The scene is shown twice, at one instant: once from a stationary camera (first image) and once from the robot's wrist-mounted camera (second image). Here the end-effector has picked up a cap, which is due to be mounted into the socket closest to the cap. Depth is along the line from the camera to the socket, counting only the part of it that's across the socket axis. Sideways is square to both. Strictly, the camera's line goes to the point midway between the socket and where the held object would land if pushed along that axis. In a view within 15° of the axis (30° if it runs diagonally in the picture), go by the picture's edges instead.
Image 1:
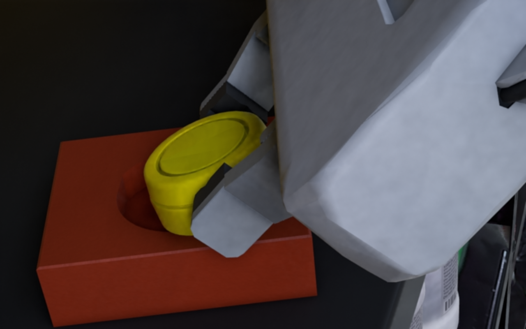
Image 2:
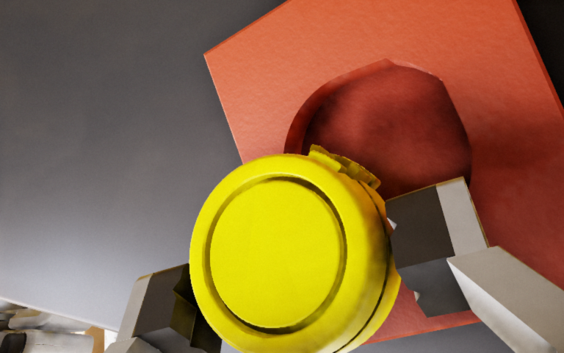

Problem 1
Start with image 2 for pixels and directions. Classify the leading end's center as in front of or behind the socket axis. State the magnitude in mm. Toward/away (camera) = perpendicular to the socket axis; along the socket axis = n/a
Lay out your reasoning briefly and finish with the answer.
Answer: Image 2: leading end at (308, 253), socket at (370, 161)
Image 1: leading end at (222, 192), socket at (180, 188)
Let g be the gap along the axis, d the offset away from image 2's camera, and s the offset downward in image 2
s ≈ 14.3 mm
In image 2 it looks 17.1 mm out along the axis: 0.27 g + 0.93 d - 0.23 s = 17.1
In image 1 it looks -3.5 mm out along the axis: 0.81 g - 0.58 d - 0.04 s = -3.5
Solving: g = 10.0 mm, d = 19.0 mm
=> 19.0 mm behind
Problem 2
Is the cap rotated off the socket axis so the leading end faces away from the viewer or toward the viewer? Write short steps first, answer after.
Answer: Leading end at (308, 253)
10 mm back along its center line: (290, 249)
If it were straight, that would be at (289, 263)
The difference has a component of 4.9 px toward the viewer
At about 4.14 px/mm, that's 4.9 / 4.14 = 1.2 mm
Its back end leans asin(1.2 / 10) = 7° that way, so its leading end points away from the viewer
=> Away
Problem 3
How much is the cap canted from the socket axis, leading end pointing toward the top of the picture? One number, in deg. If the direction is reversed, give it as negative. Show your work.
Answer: Leading end at (308, 253)
10 mm back along its center line: (290, 249)
If it were straight, that would be at (289, 263)
The difference has a component of 13.2 px toward the top of the picture
At about 4.82 px/mm, that's 13.2 / 4.82 = 2.7 mm
Its back end leans asin(2.7 / 10) = 16° that way, so its leading end points toward the bottom of the picture
=> -16
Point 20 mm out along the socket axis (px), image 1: (171, 139)
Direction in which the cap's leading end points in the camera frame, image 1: [0.38, 0.81, 0.46]
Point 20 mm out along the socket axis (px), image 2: (341, 165)
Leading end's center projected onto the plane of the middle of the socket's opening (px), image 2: (324, 243)
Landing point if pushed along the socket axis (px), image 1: (226, 216)
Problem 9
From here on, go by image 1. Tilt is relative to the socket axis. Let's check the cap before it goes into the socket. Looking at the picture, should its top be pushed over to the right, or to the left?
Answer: Right
